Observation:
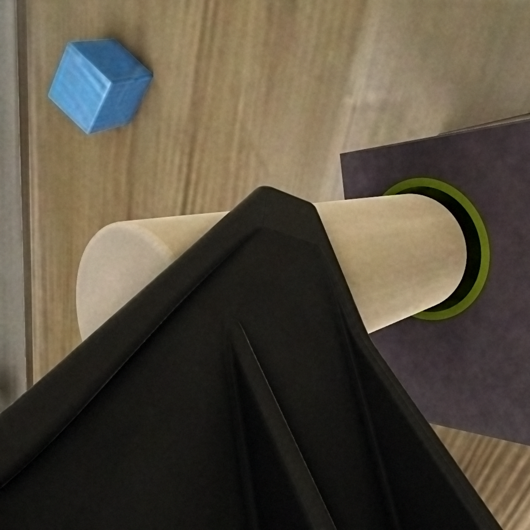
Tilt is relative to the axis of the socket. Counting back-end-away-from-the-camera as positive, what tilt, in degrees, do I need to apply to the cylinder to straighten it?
6 degrees
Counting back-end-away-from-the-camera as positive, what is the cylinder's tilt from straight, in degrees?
-6 degrees
